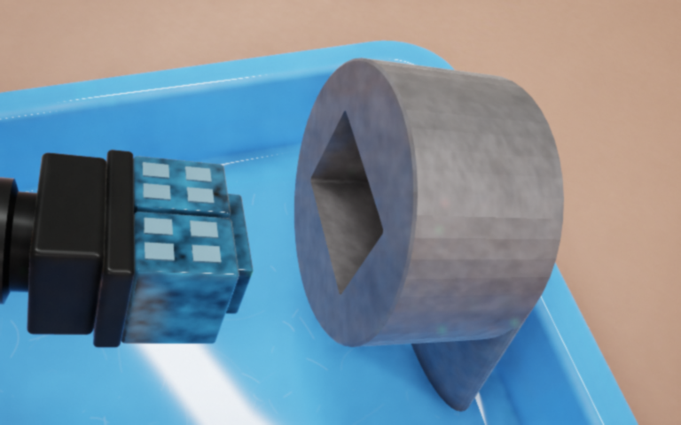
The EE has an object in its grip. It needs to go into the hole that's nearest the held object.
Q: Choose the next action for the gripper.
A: Swing the object's tail end 3° toward the bottom of the picture and 2° toward the viewer, pivoting on its leading end. Twist it 7° clockwise, as seen from its tail end. Move the object 13.3 mm toward the top of the picture and 7.5 mm away from the viewer. Then slide it straight in.
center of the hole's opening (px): (342, 202)
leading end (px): (240, 253)
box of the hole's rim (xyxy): [310, 108, 384, 296]
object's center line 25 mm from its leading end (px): (130, 247)
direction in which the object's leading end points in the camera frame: [0.92, 0.08, 0.37]
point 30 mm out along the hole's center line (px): (232, 198)
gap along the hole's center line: 29.9 mm
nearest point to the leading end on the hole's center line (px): (232, 198)
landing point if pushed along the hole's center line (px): (353, 253)
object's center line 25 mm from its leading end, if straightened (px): (130, 253)
